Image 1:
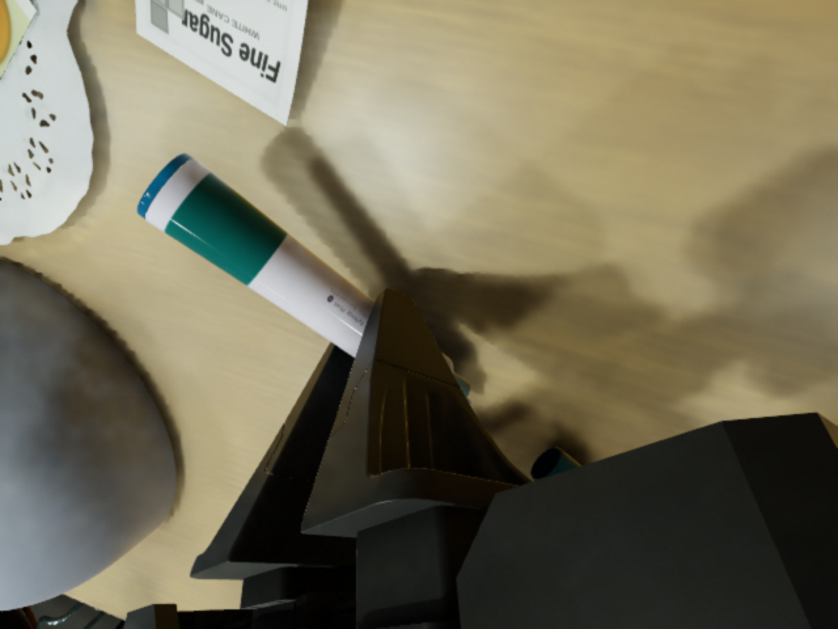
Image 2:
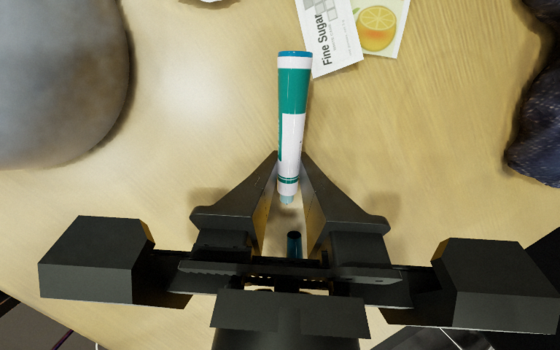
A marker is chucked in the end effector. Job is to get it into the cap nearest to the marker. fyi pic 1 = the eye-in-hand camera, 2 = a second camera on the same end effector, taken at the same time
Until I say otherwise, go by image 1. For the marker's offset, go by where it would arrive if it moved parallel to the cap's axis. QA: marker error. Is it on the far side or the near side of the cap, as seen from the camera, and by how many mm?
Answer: Far side, 5.5 mm

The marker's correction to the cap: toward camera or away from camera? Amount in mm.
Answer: Toward camera, 5.5 mm.

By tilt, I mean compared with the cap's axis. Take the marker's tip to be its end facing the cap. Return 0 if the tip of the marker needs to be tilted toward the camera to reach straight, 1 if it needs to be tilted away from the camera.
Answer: 0

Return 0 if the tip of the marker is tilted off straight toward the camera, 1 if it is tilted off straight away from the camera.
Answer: 1

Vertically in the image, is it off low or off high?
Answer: Low

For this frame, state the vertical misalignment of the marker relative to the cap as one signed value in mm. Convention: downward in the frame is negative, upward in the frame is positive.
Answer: -3.5 mm

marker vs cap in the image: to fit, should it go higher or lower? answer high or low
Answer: high

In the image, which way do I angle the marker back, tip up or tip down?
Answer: Tip down
